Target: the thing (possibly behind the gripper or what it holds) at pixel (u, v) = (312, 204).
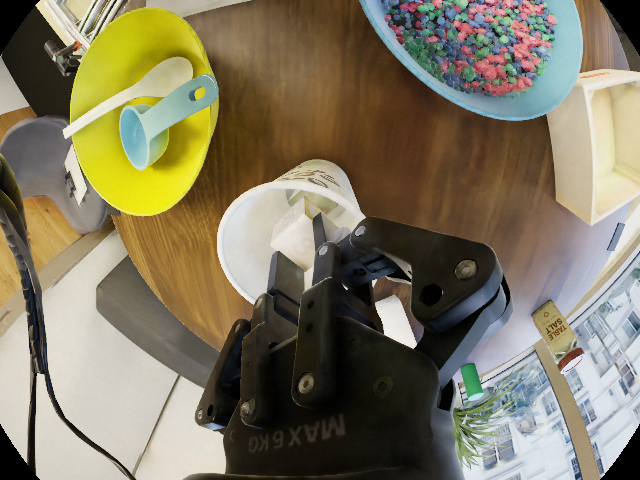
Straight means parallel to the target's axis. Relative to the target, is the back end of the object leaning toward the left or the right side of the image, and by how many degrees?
Toward the right side, 9 degrees
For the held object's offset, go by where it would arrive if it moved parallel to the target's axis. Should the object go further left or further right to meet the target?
right
